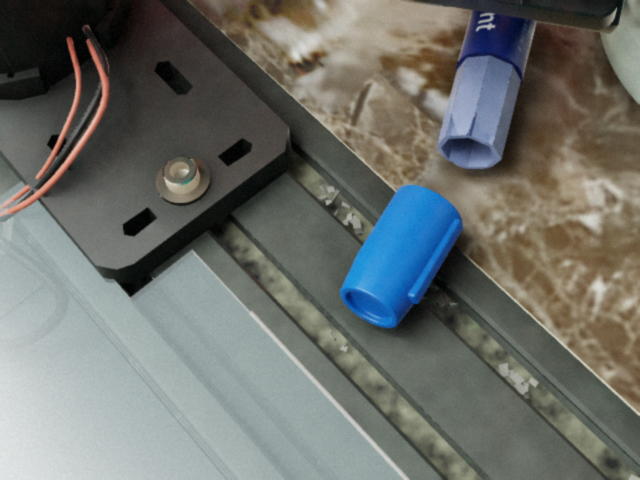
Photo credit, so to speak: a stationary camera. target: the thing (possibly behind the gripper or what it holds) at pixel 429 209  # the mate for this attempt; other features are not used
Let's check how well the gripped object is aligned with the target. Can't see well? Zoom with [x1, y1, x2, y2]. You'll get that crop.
[320, 0, 640, 320]
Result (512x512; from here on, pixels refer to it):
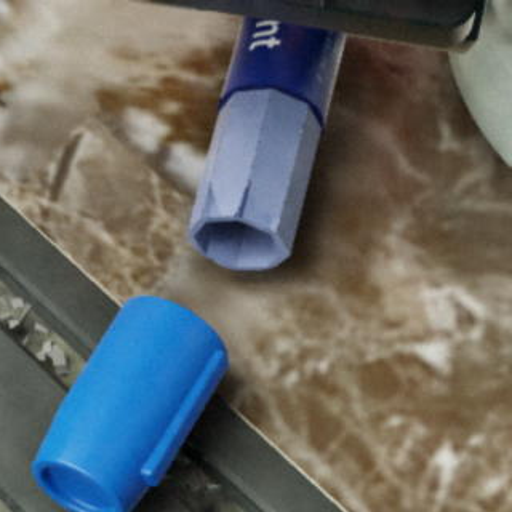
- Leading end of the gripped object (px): (238, 244)
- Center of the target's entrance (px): (175, 334)
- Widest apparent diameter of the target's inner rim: 111 px
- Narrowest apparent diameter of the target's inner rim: 52 px
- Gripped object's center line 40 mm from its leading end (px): (285, 65)
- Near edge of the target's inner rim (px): (189, 311)
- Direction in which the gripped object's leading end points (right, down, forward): [-0.28, 0.87, -0.41]
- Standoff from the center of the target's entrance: 20.1 mm
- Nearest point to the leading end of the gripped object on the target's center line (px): (227, 250)
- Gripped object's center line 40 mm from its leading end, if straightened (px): (334, 87)
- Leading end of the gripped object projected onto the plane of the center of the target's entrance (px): (185, 330)

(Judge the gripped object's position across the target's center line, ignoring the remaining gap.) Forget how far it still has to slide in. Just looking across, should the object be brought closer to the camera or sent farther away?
farther away

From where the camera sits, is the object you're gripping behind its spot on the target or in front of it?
In front

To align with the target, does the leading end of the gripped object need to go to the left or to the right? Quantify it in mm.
Left, 1.1 mm

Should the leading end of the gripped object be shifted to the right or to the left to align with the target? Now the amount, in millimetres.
Left, 1.1 mm
